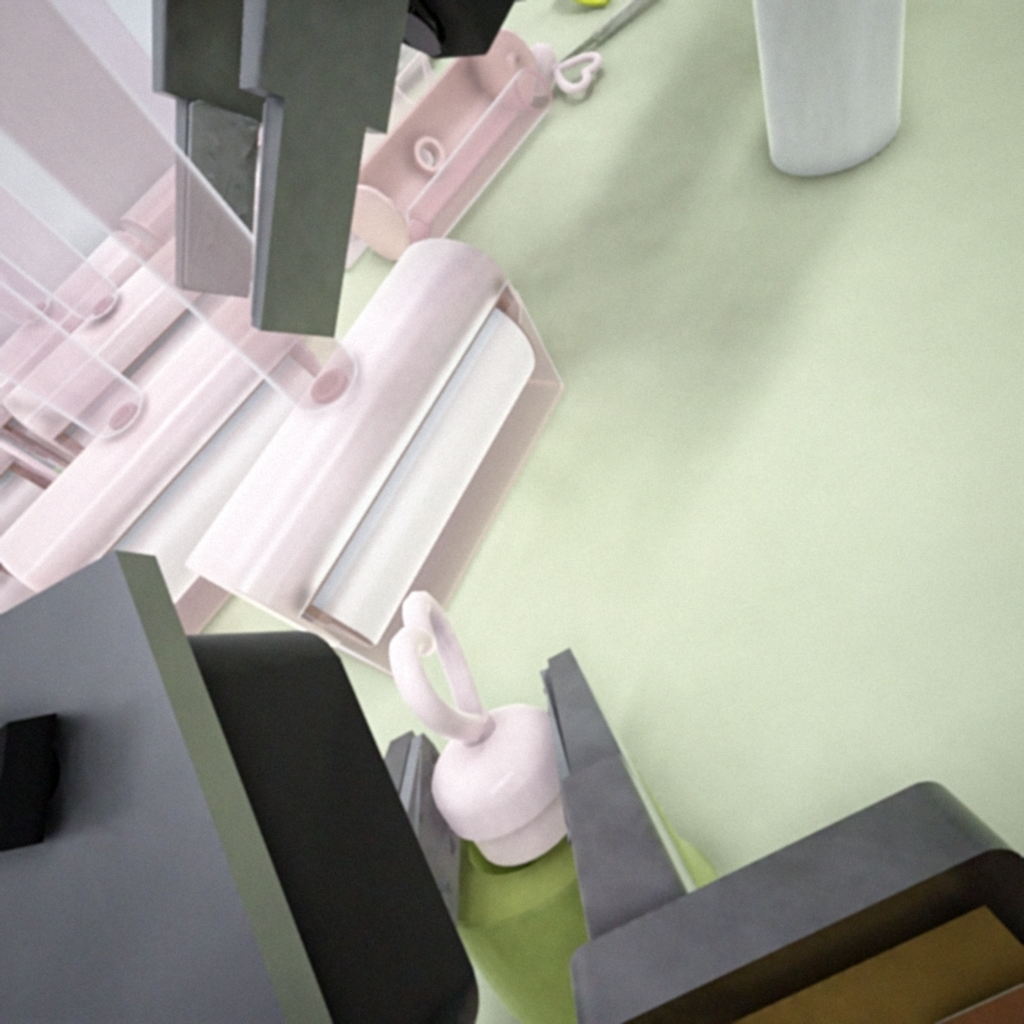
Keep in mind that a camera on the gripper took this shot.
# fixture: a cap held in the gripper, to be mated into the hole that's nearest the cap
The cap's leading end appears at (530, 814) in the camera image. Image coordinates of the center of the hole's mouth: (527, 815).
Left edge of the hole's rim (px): (470, 859)
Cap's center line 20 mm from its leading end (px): (469, 717)
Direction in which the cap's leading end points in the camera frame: [0.48, 0.85, 0.22]
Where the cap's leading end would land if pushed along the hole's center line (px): (538, 827)
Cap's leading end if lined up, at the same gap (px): (519, 803)

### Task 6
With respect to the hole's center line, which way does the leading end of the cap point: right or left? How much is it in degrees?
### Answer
0.5 degrees left

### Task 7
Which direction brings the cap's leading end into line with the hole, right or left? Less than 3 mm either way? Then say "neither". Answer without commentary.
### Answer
neither

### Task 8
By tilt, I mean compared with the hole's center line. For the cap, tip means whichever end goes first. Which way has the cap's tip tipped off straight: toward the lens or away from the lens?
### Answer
Away from the lens, by 2.7°.

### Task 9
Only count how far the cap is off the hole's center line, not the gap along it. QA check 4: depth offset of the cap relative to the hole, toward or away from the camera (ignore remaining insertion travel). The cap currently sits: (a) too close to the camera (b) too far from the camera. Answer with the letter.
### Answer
a

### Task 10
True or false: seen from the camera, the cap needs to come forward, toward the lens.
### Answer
False
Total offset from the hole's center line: 4.6 mm
